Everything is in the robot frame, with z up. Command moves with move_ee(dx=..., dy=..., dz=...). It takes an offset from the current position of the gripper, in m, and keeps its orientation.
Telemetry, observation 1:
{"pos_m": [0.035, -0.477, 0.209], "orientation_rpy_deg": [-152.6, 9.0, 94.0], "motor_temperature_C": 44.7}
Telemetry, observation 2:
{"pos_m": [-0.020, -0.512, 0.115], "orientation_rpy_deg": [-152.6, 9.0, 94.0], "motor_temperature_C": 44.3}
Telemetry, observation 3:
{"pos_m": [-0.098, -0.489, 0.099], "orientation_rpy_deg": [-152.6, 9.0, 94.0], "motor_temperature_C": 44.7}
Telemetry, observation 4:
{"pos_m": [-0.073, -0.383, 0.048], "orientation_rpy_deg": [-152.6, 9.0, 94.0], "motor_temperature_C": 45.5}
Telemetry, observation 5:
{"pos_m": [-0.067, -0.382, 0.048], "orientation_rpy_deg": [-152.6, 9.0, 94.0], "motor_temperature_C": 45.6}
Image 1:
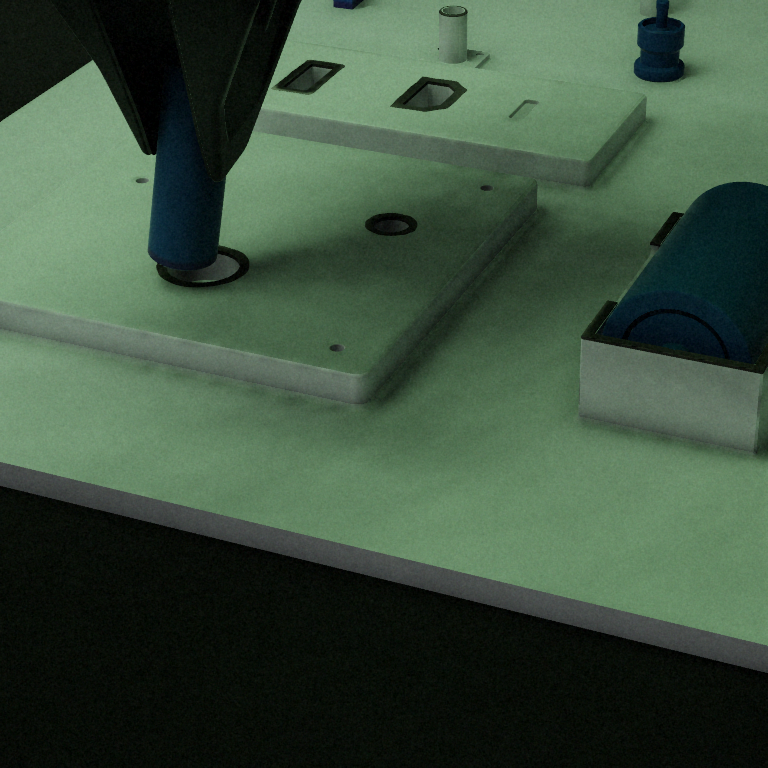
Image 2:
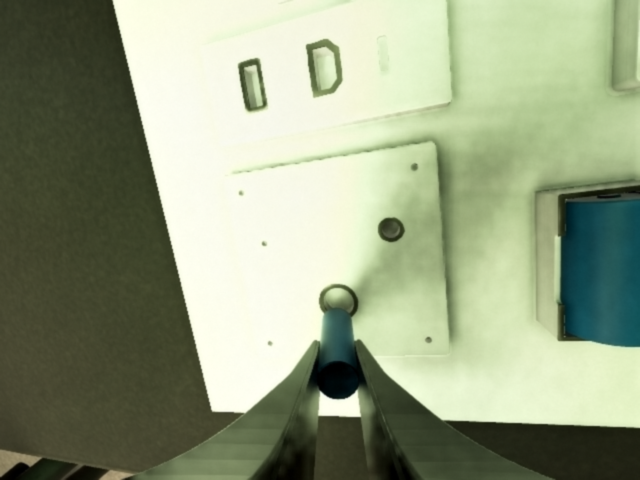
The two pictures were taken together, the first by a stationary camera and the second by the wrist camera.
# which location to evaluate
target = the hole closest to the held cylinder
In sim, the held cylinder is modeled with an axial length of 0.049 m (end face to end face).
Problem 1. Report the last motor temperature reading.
45.6 C
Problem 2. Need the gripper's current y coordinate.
-0.382 m
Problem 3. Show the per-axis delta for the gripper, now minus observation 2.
[-0.047, 0.130, -0.067]
